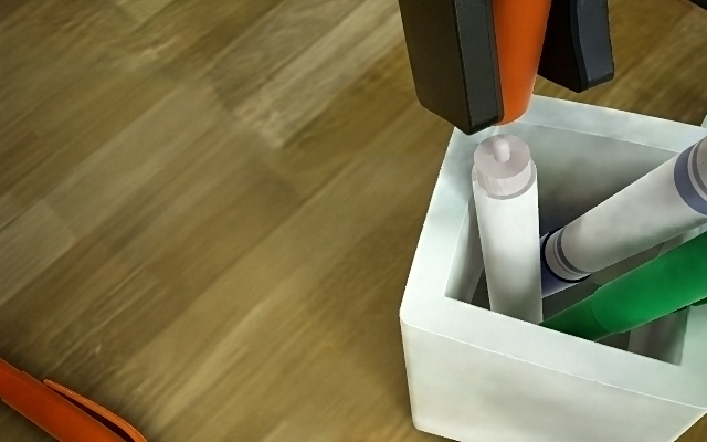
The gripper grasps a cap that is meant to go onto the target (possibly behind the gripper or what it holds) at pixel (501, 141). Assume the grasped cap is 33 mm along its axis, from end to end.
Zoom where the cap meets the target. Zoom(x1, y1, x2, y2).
zoom(380, 0, 590, 210)
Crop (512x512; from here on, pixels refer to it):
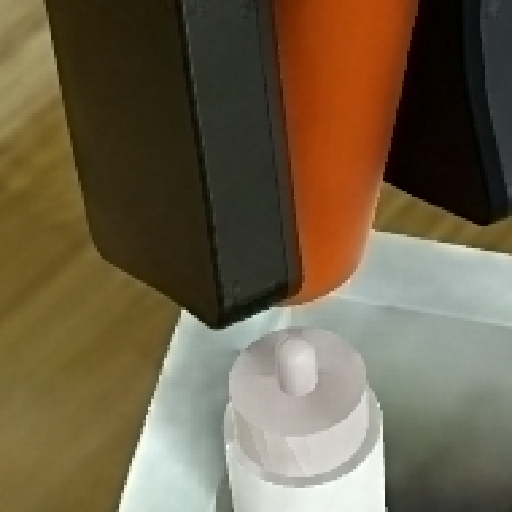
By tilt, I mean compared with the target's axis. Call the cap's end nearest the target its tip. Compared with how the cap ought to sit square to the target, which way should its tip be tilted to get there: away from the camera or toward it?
Away from the camera
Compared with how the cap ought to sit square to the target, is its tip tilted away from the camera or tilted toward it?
Toward it
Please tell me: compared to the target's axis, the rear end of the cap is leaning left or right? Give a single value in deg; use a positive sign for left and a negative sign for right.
-3
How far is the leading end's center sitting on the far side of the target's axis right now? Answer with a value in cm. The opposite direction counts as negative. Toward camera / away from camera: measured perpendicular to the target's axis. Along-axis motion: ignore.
0.03
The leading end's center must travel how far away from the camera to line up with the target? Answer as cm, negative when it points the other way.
-0.03
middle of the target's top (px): (296, 345)
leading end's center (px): (265, 231)
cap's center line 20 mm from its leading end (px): (297, 41)
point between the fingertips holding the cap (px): (325, 212)
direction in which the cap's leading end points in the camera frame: [0.03, 0.53, 0.85]
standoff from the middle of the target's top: 1.56 cm
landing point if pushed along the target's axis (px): (257, 339)
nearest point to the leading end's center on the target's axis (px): (308, 236)
